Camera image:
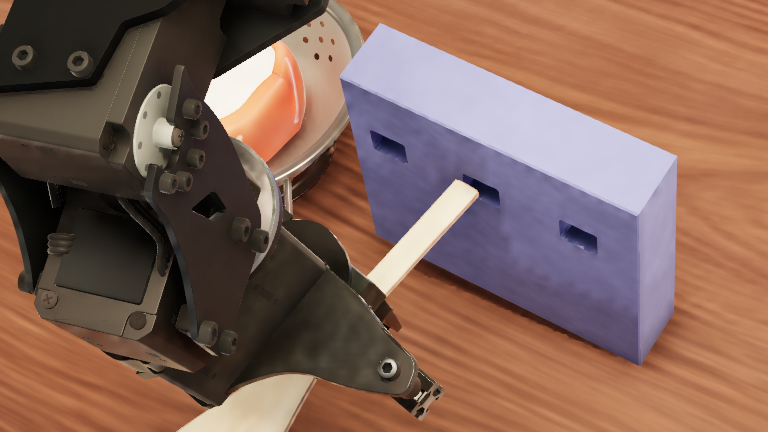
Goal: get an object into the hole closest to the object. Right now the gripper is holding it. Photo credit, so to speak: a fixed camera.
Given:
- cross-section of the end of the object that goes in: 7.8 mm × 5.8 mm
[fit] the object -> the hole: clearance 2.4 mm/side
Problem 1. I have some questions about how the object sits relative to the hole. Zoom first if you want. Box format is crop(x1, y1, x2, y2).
crop(380, 140, 540, 300)
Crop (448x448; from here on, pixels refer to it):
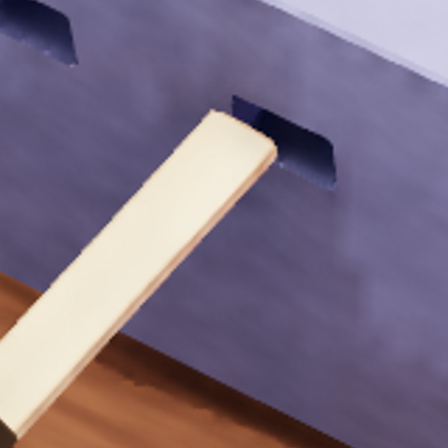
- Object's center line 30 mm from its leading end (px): (60, 340)
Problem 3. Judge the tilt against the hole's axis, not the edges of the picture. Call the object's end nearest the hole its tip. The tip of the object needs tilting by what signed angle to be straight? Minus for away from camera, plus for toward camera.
-11°
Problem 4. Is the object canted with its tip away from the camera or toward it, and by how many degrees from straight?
Tip toward the camera, 11°
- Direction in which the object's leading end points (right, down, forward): [0.66, -0.73, 0.20]
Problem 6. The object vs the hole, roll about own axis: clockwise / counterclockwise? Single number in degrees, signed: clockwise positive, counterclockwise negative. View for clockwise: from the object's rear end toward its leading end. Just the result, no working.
15
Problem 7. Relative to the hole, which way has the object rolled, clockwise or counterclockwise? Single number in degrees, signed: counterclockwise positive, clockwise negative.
-15
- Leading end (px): (250, 129)
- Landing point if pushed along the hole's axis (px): (260, 114)
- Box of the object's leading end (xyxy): [222, 98, 278, 159]
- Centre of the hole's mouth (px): (284, 143)
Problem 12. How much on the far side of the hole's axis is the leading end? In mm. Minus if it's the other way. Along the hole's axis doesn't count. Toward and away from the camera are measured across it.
-2.6
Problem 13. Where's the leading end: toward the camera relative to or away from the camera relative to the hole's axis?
Toward
